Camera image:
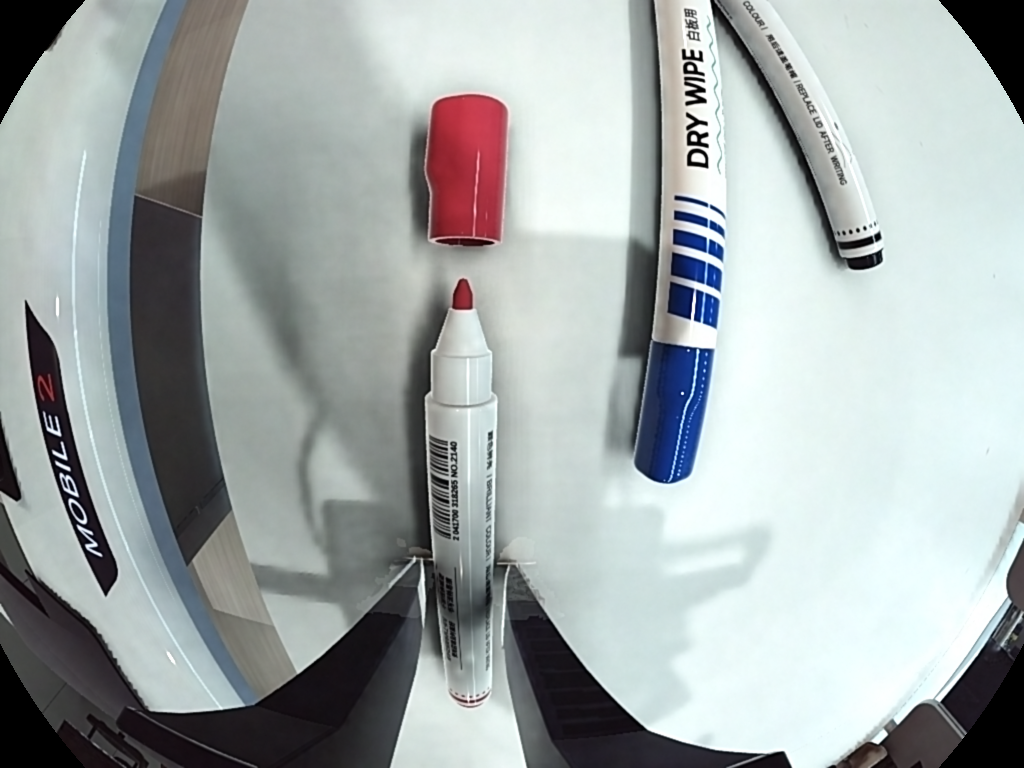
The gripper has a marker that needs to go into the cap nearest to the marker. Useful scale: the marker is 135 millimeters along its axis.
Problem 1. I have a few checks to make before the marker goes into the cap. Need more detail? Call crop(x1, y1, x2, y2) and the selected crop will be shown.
crop(330, 170, 620, 460)
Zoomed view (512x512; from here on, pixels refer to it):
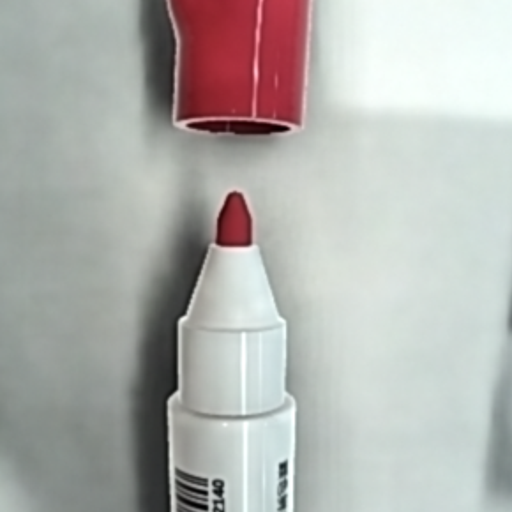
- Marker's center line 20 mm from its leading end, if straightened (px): (229, 371)
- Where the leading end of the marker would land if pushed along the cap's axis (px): (238, 121)
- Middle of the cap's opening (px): (238, 127)
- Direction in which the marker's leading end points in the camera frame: [0.04, -0.96, -0.27]
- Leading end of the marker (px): (235, 190)
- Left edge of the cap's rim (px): (185, 125)
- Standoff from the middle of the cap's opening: 0.77 cm
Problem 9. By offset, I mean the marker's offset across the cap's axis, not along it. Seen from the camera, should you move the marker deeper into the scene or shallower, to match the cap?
Deeper
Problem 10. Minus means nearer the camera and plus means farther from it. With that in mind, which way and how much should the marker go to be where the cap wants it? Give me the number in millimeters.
+4.7 mm
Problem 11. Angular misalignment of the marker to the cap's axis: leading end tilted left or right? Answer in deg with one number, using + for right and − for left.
-1
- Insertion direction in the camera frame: [0.05, -0.97, -0.22]
